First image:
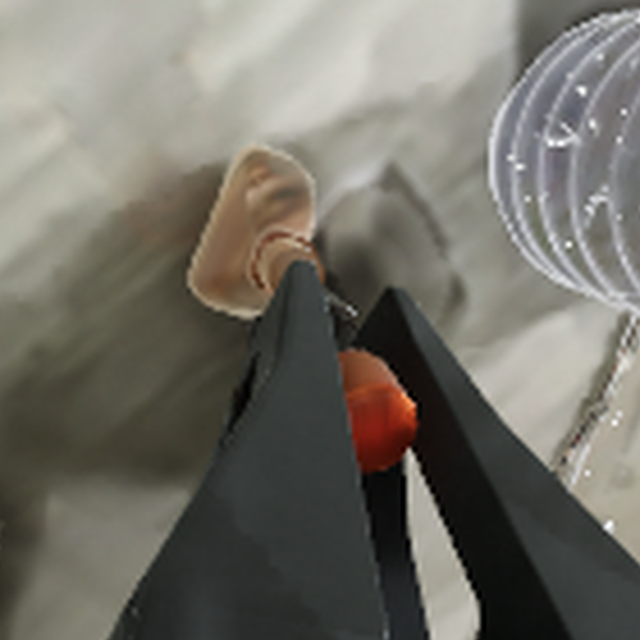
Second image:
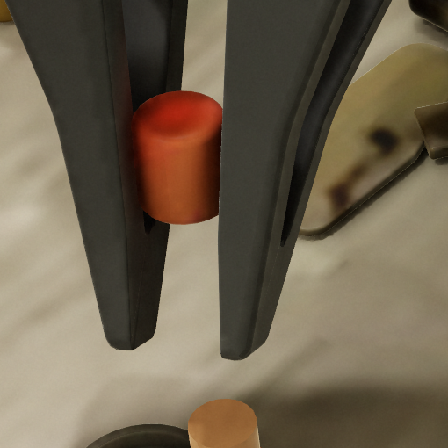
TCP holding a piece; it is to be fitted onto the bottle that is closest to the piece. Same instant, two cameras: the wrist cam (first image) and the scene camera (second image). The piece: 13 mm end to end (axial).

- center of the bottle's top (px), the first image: (295, 275)
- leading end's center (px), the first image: (347, 391)
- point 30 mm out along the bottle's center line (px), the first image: (341, 319)
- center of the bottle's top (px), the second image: (222, 423)
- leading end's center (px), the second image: (187, 199)
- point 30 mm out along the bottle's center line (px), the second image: (199, 259)
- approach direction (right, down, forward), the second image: [0.06, 0.71, 0.70]
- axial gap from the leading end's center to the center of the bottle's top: 32.0 mm
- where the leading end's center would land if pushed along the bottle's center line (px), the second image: (212, 374)
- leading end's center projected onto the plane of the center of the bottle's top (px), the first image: (297, 331)
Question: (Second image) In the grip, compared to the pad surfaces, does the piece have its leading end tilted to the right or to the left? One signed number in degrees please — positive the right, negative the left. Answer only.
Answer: +1
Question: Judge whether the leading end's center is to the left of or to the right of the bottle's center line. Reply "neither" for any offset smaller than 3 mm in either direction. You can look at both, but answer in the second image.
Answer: neither
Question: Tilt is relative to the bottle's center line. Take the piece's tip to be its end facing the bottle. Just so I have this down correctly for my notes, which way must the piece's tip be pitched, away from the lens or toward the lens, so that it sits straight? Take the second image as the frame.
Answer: Away
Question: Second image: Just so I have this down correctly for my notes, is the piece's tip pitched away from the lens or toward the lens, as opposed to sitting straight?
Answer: Toward
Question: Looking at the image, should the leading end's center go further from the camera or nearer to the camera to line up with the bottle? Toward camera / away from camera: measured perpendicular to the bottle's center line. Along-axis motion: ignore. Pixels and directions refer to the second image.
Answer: nearer
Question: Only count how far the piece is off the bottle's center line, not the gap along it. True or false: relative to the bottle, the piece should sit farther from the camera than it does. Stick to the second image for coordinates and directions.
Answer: False
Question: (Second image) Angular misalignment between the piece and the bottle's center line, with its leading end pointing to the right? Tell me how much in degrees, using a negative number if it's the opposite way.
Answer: -1
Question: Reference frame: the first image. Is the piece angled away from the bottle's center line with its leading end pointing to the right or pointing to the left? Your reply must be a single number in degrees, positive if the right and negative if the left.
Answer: +1
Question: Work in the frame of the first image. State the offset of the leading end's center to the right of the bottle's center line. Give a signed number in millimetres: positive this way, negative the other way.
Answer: +0.3
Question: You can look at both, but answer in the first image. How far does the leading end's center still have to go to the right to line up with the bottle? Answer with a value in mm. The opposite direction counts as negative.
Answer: -0.3
